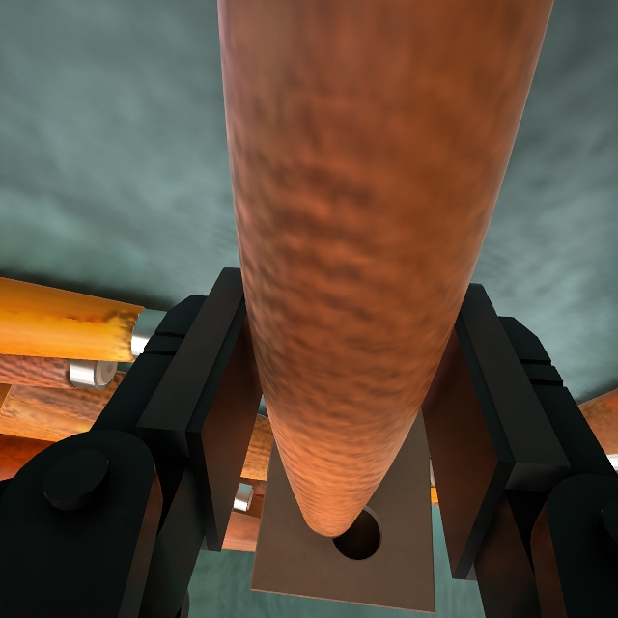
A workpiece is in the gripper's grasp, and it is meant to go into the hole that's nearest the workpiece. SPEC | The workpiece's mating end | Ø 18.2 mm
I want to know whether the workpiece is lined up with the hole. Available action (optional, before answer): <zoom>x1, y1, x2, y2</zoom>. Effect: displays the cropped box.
<zoom>240, 430, 410, 600</zoom>
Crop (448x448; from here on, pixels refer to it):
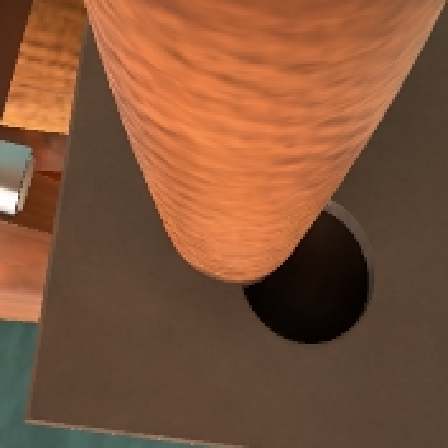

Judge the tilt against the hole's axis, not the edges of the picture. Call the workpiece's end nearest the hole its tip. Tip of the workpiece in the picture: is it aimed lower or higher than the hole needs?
lower

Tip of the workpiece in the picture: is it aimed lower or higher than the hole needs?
lower

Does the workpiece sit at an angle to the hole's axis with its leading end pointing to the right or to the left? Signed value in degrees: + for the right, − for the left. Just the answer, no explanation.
-2

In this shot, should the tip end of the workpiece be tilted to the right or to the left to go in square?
It should be tilted to the right.

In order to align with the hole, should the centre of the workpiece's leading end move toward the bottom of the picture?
yes

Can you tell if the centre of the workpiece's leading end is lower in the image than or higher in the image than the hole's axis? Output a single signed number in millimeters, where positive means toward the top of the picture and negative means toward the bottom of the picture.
5

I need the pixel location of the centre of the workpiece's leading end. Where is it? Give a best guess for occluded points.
(232, 222)

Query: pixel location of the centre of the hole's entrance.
(306, 266)

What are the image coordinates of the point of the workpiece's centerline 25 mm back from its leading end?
(236, 177)

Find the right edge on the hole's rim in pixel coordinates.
(374, 265)

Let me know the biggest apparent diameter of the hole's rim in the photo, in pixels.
151

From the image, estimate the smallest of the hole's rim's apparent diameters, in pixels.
134

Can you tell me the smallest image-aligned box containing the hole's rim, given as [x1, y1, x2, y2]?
[239, 194, 375, 343]

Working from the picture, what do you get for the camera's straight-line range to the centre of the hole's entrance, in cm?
19.1 cm

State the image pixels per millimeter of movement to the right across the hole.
6.9

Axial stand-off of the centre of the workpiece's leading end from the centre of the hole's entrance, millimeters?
Unclear from nearly end-on: probably 0 to 11 mm. A look from the side would help.

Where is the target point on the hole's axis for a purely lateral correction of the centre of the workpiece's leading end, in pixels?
(307, 263)

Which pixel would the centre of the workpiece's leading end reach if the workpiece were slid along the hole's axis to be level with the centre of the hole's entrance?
(232, 226)
